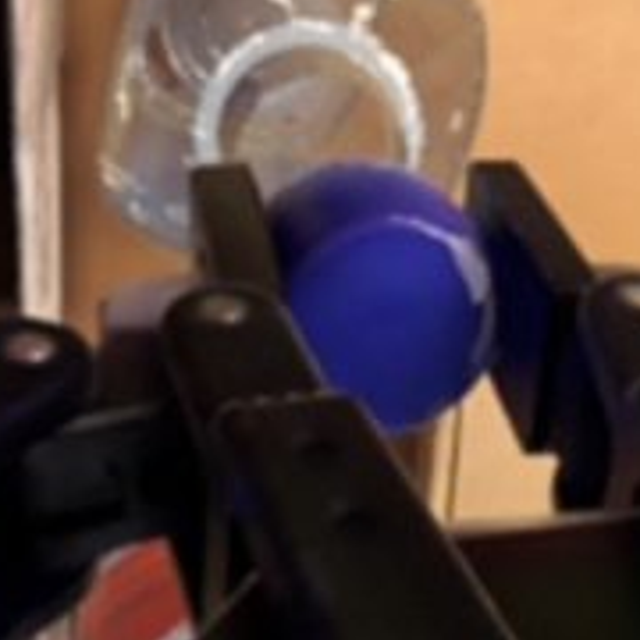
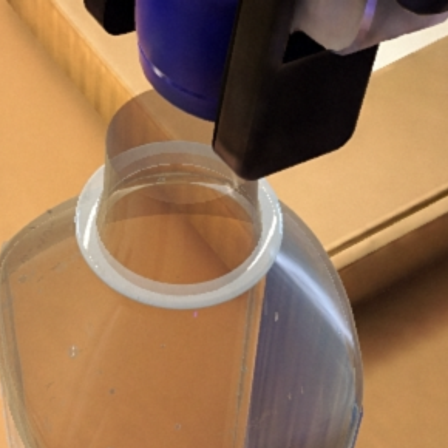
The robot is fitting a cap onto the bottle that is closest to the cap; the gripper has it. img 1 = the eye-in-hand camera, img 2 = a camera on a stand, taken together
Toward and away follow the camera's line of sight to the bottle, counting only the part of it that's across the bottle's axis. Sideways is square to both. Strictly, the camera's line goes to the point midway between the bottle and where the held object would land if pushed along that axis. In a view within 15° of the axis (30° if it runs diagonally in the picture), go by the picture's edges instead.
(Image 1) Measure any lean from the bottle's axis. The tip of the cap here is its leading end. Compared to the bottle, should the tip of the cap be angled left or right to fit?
Right.

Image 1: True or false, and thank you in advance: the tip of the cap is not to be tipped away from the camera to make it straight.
False

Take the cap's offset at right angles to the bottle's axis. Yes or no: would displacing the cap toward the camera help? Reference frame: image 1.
Yes

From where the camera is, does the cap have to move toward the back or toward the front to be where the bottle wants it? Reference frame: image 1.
front

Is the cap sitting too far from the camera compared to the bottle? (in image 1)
Yes
